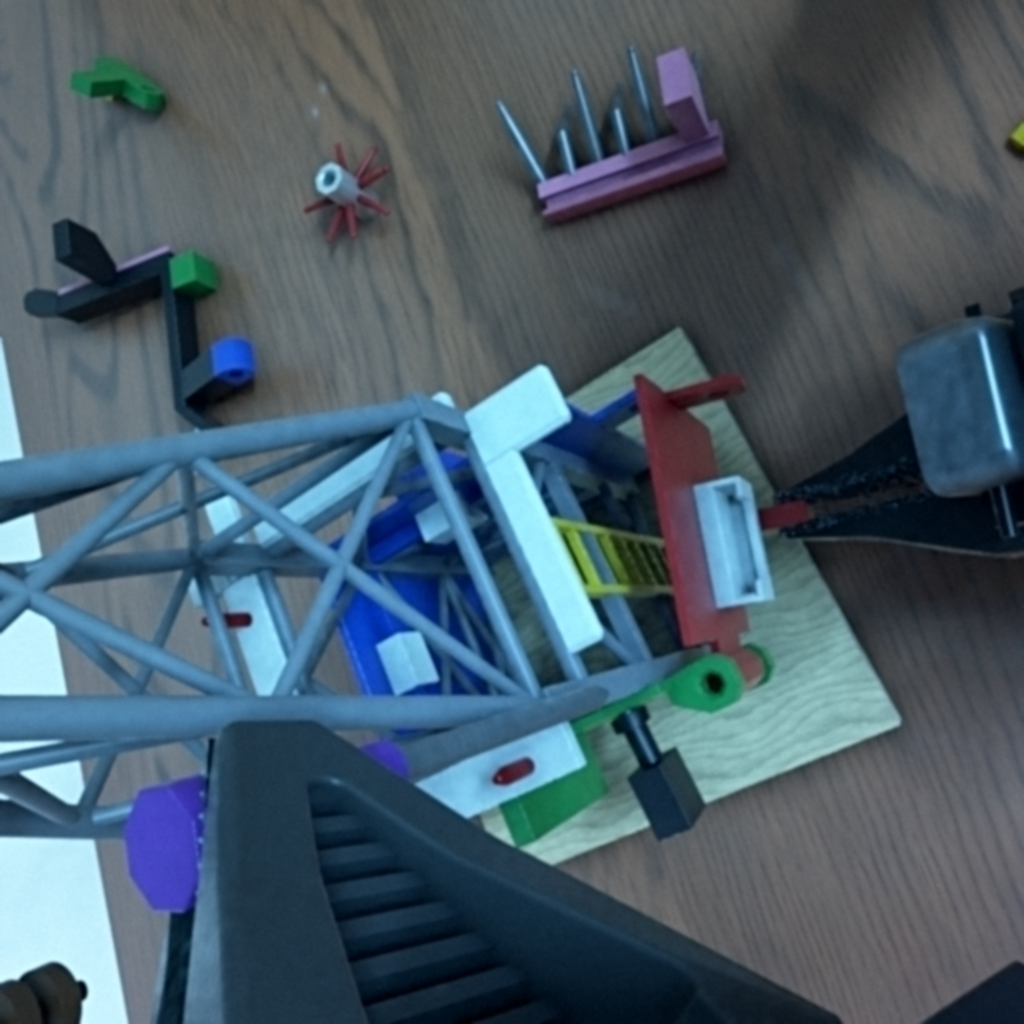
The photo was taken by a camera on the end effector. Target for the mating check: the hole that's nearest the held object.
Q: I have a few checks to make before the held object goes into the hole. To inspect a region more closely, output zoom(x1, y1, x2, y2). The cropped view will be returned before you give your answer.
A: zoom(500, 550, 740, 790)
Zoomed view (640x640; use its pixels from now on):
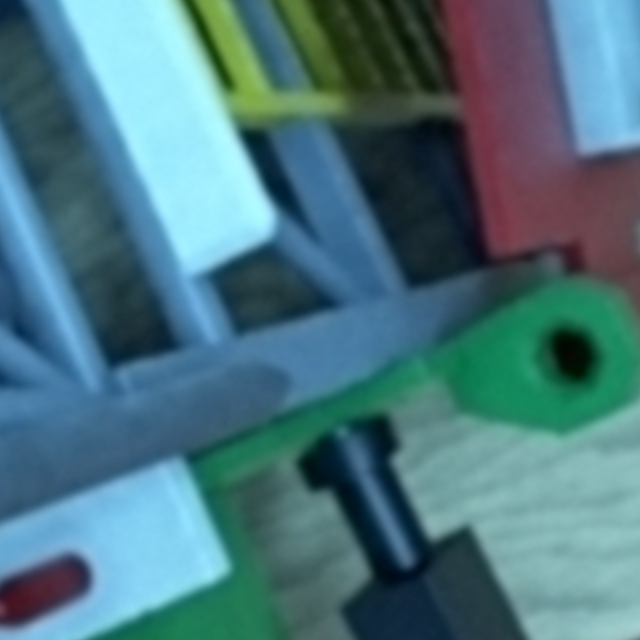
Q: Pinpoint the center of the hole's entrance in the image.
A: [561, 358]
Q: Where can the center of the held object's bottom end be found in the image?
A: [282, 382]
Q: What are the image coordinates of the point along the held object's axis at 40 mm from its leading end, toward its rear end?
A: [46, 465]
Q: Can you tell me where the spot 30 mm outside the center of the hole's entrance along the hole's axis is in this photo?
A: [497, 388]
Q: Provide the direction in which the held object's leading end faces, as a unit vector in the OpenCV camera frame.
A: [0.55, 0.02, 0.83]
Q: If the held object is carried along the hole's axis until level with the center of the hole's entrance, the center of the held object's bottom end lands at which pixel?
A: [463, 321]
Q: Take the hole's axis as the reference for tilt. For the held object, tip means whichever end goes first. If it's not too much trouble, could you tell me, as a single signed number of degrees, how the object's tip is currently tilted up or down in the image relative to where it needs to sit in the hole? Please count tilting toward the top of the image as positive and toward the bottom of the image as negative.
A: +3°
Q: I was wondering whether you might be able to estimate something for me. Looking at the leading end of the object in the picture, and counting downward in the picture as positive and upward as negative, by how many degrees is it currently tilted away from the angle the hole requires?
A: -3°
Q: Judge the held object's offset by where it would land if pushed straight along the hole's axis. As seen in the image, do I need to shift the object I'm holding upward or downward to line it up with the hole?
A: downward
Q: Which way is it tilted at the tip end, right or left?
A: right
